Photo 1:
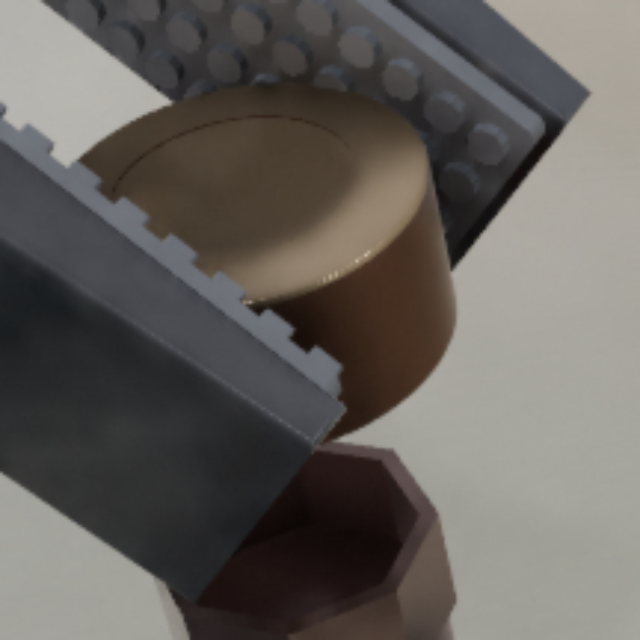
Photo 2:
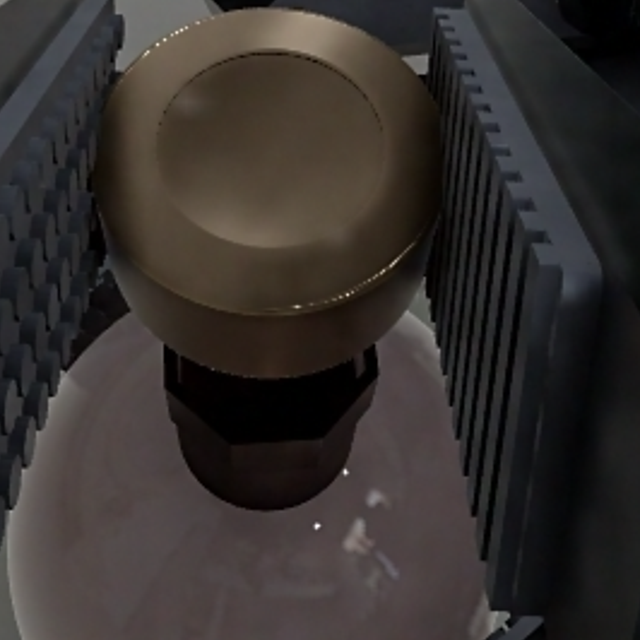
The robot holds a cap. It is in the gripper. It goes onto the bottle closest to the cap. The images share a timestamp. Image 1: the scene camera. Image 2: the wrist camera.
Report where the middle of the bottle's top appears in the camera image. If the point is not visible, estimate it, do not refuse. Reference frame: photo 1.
(290, 531)

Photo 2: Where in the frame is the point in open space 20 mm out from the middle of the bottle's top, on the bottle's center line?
(274, 253)

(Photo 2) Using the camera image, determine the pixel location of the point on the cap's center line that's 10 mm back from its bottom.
(270, 174)

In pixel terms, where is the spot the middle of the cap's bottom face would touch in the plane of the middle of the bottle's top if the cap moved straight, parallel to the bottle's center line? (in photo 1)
(317, 533)

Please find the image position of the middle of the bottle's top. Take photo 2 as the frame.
(270, 339)

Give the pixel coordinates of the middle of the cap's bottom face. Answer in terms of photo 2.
(269, 230)

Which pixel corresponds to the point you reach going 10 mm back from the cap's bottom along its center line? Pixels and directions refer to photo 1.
(242, 235)

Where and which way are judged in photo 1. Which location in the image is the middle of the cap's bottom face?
(268, 340)

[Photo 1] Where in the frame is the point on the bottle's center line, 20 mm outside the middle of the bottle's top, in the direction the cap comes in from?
(240, 340)

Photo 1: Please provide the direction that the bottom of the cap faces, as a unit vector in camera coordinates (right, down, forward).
[0.21, 0.80, 0.56]

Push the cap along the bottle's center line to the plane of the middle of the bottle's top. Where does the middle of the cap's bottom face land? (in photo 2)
(266, 319)

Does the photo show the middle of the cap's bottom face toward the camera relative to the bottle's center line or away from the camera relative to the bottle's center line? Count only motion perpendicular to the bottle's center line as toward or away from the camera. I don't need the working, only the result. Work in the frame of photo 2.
Away

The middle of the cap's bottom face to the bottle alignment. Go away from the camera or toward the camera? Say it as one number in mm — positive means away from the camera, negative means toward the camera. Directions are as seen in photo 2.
-2.3
